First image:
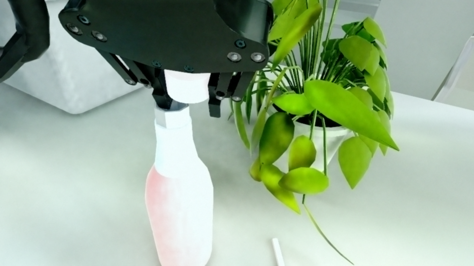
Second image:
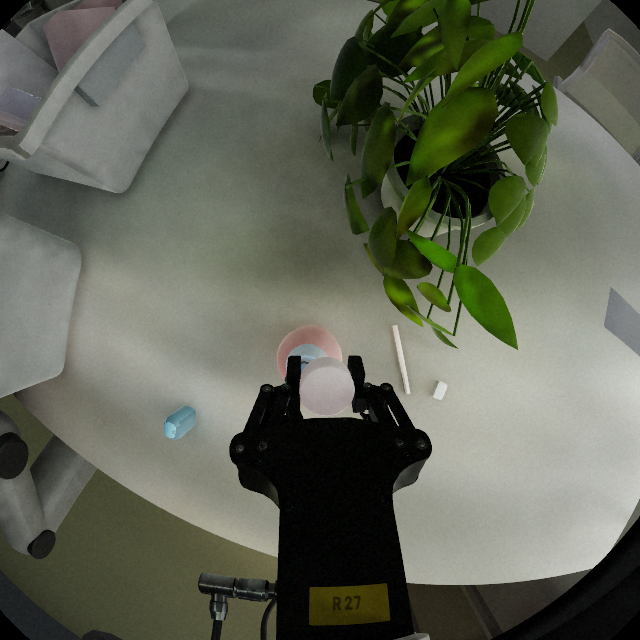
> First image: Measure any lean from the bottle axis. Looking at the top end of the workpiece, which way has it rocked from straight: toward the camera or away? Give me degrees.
Toward the camera, 11°
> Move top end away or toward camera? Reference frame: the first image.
away
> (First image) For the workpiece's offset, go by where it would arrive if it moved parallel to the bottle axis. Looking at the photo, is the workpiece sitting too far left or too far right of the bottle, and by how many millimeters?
Too far right, 13.1 mm
